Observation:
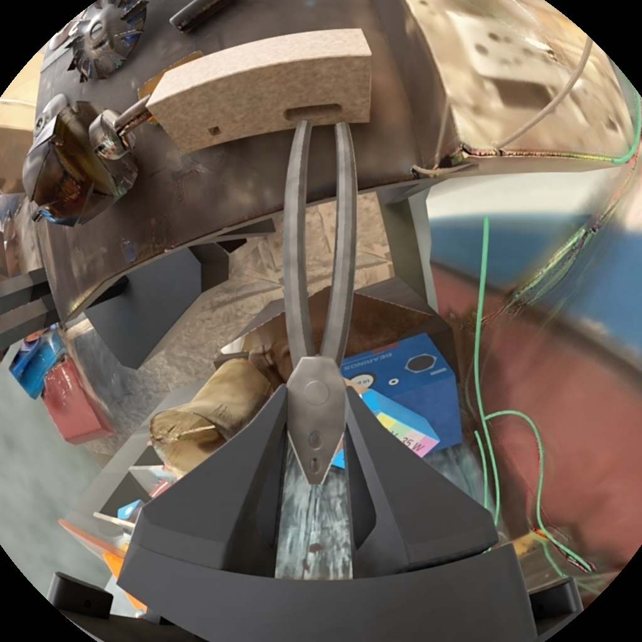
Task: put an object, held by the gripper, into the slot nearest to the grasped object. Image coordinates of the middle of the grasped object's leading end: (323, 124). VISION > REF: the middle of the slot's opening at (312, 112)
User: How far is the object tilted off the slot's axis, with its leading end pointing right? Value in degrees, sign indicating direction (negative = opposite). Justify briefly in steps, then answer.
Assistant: Leading end at (323, 124)
50 mm back along its center line: (320, 211)
If it were straight, that would be at (328, 205)
The difference has a component of 7.7 px left
At about 2.44 px/mm, that's 7.7 / 2.44 = 3.2 mm
Its back end leans asin(3.2 / 50) = 4° that way, so its leading end points right
=> 4

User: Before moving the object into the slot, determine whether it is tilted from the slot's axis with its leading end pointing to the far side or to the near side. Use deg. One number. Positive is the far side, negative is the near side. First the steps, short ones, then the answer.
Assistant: Leading end at (323, 124)
50 mm back along its center line: (320, 211)
If it were straight, that would be at (328, 205)
The difference has a component of 7.0 px to the far side
At about 1.23 px/mm, that's 7.0 / 1.23 = 5.7 mm
Its back end leans asin(5.7 / 50) = 7° that way, so its leading end points to the near side
=> -7

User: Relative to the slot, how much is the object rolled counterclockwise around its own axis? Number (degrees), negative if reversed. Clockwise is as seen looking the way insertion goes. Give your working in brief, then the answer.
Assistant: Across its leading end, its midline runs from (297, 124) to (349, 126)
Matched to the slot, that would run from (297, 126) to (349, 124)
So it's rolled about 8° clockwise
=> -8

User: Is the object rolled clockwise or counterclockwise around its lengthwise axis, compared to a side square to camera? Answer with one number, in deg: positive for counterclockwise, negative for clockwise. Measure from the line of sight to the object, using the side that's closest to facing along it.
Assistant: -1
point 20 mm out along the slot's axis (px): (313, 136)
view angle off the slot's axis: 38°
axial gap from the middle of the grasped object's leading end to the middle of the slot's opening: 11.4 mm
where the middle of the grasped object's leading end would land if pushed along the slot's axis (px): (322, 111)
